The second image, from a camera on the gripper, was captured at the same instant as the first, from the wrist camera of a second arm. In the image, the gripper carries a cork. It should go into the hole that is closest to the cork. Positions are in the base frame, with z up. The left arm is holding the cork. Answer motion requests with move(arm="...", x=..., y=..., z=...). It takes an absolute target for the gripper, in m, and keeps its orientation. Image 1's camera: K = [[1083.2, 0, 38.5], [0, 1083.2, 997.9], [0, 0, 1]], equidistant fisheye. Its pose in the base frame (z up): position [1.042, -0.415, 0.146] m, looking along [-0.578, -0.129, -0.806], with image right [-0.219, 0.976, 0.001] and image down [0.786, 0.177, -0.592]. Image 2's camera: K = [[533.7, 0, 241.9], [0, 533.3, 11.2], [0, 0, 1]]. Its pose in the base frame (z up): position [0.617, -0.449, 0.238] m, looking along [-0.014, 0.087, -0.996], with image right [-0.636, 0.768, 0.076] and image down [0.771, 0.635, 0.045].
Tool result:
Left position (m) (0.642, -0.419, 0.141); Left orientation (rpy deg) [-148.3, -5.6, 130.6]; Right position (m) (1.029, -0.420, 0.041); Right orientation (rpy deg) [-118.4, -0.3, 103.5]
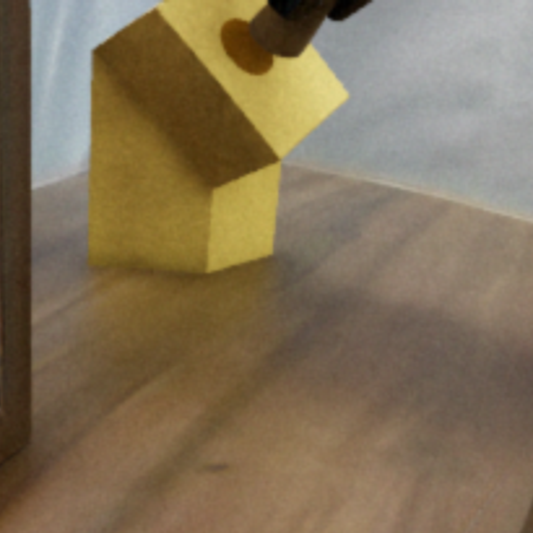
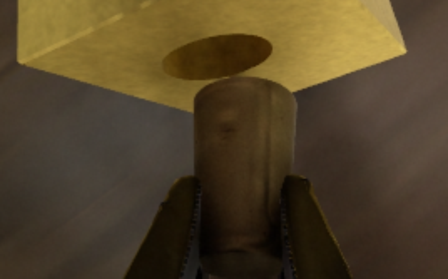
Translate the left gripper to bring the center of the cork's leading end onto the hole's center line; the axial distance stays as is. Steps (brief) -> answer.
Now at (0.642, -0.419, 0.141)
Move by (0.003, -0.003, 0.000)
x: 0.642 + 0.003 = 0.645
y: -0.419 - 0.003 = -0.422
z: 0.141 + 0.000 = 0.141
Answer: move(arm="left", x=0.645, y=-0.422, z=0.141)

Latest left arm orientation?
[-148.3, -5.6, 130.6]
